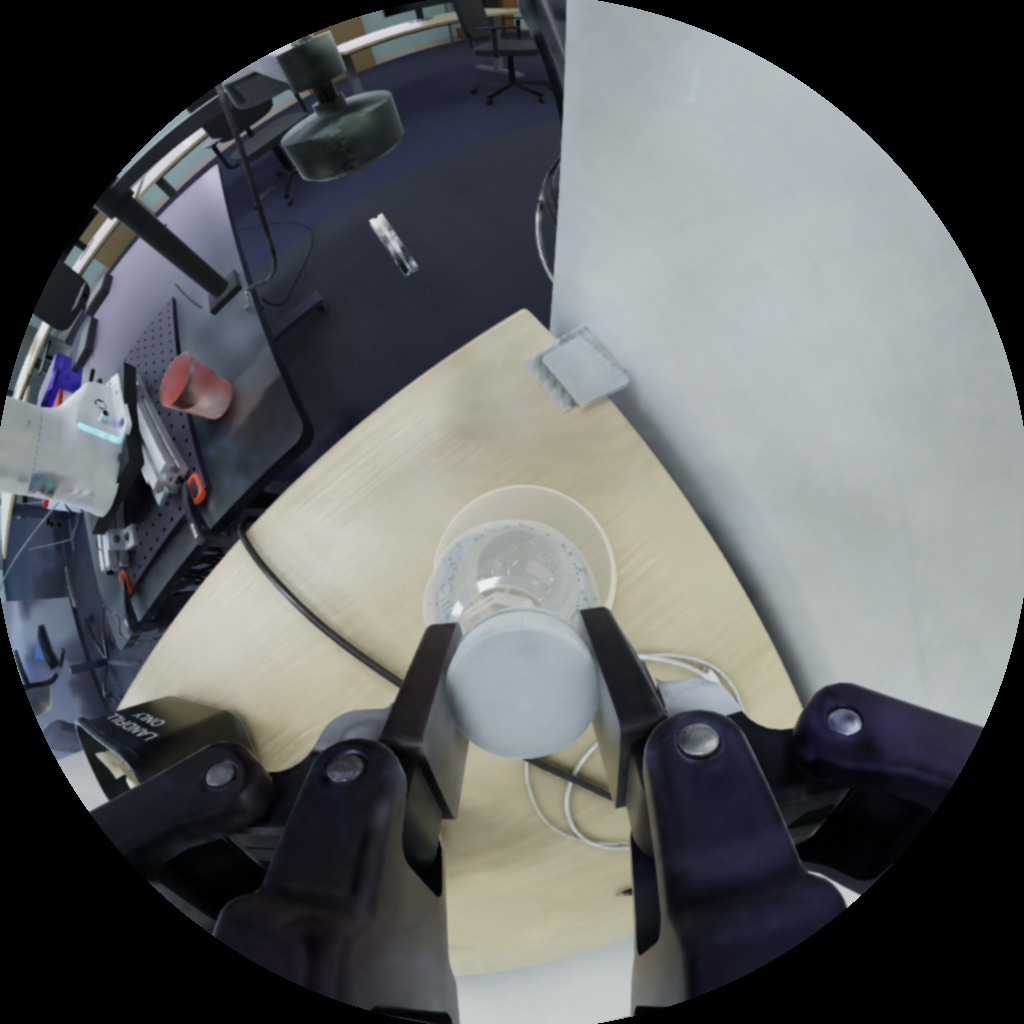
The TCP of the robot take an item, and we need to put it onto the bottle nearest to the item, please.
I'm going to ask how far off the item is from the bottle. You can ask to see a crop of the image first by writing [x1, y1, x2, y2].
[380, 510, 650, 780]
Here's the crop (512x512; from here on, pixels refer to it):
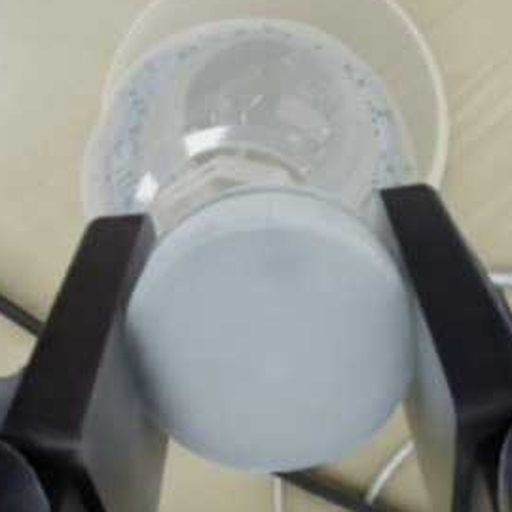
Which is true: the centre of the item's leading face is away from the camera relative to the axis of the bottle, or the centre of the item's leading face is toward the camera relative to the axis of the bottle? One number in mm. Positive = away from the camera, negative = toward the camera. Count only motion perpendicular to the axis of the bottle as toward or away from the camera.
+2
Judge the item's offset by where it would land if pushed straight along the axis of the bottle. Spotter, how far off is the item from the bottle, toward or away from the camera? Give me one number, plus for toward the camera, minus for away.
-2 mm
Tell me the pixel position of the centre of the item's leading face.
(271, 310)
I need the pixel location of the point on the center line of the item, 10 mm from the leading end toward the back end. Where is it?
(270, 348)
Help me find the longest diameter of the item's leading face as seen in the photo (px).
266 px
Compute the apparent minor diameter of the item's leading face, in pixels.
240 px
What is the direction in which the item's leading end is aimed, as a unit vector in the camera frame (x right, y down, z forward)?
[0.04, 0.08, 1.00]
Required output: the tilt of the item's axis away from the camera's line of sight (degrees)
21 degrees
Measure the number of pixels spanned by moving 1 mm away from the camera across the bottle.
7.5
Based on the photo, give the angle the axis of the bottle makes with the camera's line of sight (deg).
17 degrees
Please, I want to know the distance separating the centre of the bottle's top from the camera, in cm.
8.7 cm
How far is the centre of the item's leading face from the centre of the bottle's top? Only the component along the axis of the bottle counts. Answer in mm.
14 mm
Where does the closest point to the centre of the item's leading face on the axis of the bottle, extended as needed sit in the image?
(222, 290)
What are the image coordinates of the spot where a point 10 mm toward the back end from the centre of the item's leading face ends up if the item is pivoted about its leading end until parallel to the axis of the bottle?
(269, 348)
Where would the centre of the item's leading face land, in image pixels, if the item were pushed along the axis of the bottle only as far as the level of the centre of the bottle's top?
(272, 271)
